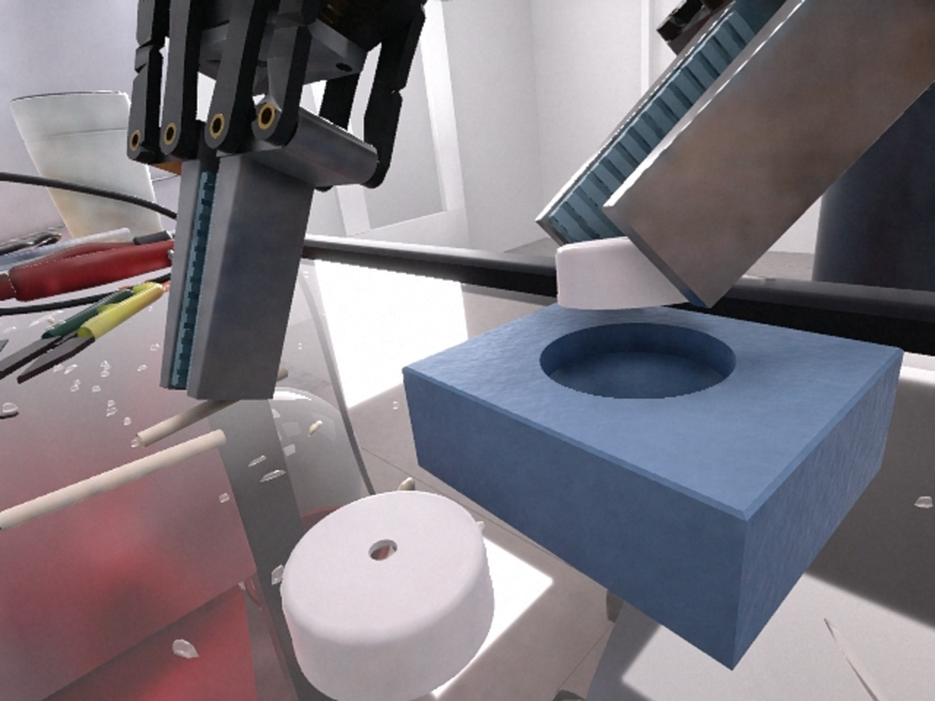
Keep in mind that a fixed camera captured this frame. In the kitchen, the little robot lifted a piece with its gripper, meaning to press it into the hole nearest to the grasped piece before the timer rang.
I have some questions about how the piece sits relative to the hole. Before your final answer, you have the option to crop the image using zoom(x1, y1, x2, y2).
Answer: zoom(460, 130, 810, 480)
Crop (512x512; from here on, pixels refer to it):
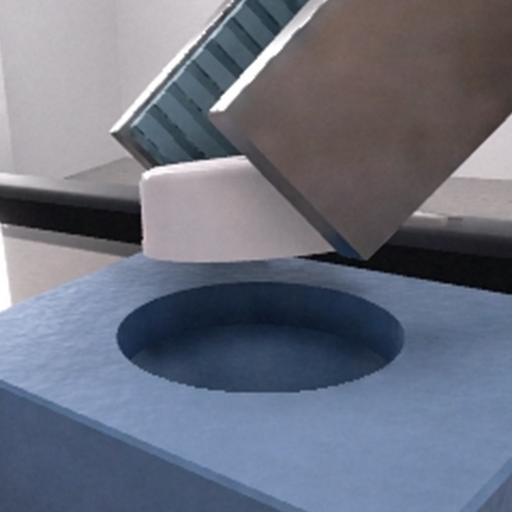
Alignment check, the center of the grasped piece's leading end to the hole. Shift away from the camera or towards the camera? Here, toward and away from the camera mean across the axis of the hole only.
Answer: Towards
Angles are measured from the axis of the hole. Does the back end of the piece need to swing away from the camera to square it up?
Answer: No
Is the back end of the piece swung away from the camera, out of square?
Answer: Yes
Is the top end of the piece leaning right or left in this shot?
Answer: Left.
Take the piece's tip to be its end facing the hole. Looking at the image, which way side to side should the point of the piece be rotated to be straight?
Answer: Left
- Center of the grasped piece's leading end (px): (255, 242)
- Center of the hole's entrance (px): (253, 329)
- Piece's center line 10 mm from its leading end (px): (251, 169)
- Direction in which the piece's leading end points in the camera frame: [0.12, 0.97, 0.20]
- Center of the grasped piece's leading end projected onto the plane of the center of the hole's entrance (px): (255, 296)
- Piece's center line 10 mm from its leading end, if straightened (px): (255, 170)
